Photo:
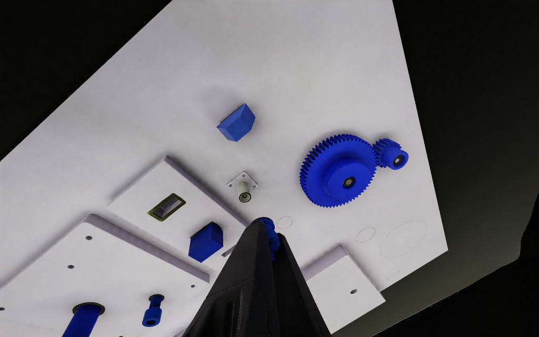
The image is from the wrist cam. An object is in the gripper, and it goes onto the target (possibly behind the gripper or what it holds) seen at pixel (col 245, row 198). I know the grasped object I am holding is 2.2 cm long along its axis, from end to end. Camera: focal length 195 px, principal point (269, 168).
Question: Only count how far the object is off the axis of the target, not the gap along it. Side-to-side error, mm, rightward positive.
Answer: 6 mm
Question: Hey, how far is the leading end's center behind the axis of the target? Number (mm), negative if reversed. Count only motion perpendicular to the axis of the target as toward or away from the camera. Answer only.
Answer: 3
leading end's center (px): (261, 226)
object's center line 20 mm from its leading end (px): (270, 255)
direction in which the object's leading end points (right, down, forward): [-0.25, -0.46, 0.85]
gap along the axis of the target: 26 mm
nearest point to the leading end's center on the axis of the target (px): (250, 224)
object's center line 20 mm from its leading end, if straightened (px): (269, 255)
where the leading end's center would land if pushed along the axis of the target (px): (254, 199)
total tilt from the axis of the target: 2°
